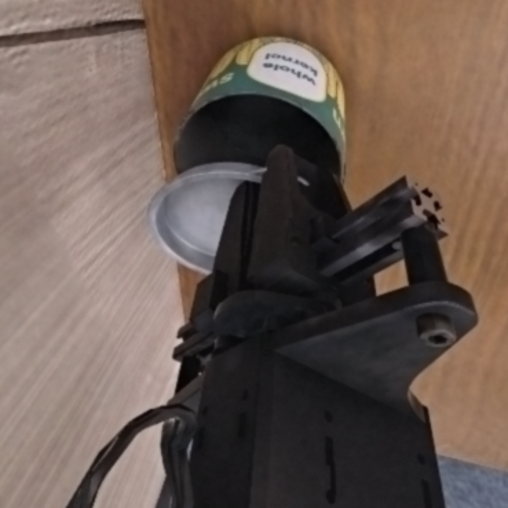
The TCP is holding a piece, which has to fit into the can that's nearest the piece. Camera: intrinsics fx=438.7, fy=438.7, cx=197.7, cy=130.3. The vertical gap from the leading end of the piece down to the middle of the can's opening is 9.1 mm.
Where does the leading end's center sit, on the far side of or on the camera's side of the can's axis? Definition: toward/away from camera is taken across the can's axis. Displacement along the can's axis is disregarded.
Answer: far side

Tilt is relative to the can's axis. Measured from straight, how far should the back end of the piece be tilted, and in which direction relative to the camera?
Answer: 8°, toward the camera

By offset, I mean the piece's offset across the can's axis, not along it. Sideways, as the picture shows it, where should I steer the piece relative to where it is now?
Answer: Further right

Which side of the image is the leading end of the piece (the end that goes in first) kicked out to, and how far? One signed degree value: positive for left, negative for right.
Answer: 7°

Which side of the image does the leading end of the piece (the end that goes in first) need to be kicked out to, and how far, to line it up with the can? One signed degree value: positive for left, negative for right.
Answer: -7°
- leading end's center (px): (236, 215)
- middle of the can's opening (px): (254, 167)
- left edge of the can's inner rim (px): (177, 144)
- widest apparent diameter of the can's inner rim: 165 px
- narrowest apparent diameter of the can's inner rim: 130 px
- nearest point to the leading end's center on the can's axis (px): (250, 182)
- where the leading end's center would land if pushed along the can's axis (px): (241, 200)
